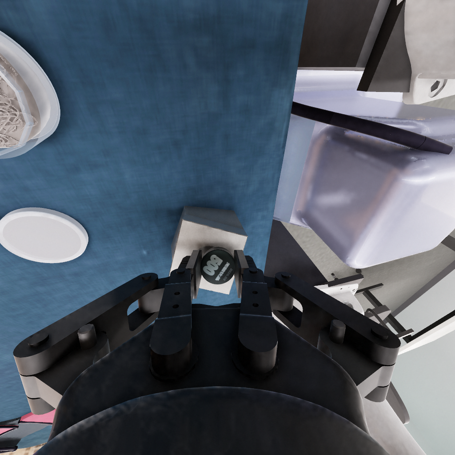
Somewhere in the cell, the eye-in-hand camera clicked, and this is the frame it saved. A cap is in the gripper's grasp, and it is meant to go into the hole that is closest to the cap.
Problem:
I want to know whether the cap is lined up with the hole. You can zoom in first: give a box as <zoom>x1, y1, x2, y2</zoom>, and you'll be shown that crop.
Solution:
<zoom>170, 220, 270, 320</zoom>
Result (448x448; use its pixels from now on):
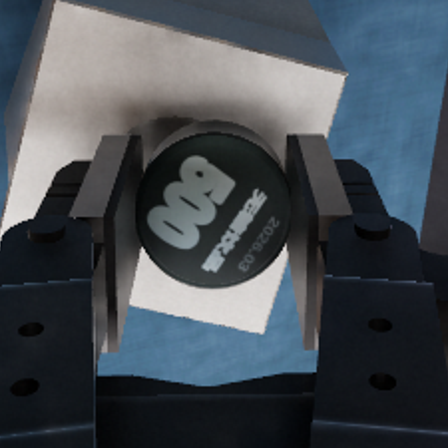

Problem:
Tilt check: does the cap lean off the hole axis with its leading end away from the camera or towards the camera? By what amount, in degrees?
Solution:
11° away

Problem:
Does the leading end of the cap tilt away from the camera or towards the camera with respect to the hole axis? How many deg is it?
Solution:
11° away
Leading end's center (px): [214, 192]
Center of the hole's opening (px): [174, 186]
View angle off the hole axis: 24°
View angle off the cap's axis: 13°
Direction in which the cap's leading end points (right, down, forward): [-0.04, -0.05, 1.00]
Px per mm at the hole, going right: 5.1
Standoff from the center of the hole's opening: 3.2 mm
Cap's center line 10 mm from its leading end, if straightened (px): [215, 215]
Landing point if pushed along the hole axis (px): [214, 185]
